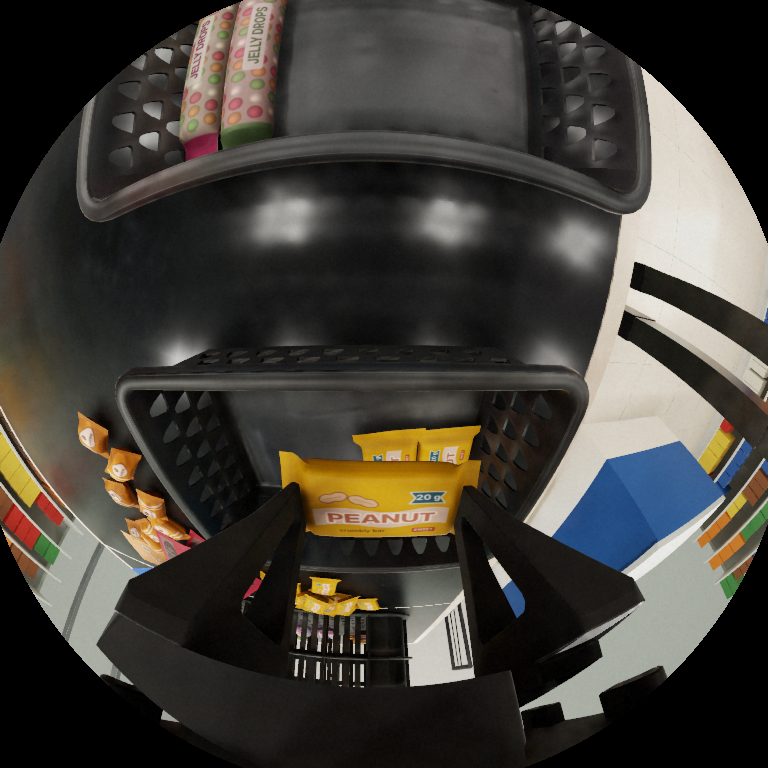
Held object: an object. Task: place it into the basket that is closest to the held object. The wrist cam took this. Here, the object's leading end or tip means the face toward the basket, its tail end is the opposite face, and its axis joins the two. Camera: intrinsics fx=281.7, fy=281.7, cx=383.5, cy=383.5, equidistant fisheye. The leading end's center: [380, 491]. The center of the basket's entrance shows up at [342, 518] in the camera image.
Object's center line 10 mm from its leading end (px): [381, 509]
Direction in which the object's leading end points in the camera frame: [-0.01, -0.37, 0.93]
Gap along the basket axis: 3 mm
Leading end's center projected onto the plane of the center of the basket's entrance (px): [380, 484]
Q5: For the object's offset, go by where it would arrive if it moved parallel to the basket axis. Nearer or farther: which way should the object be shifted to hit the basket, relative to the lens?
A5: Farther
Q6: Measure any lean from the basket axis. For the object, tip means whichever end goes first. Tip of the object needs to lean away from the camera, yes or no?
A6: No
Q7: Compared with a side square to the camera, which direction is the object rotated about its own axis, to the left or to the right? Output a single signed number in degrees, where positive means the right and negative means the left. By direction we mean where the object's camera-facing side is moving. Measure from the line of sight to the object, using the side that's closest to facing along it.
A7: 2
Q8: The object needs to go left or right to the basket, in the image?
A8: Left
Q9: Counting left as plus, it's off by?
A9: -16 mm
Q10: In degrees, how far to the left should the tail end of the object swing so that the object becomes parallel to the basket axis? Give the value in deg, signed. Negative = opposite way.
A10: -2
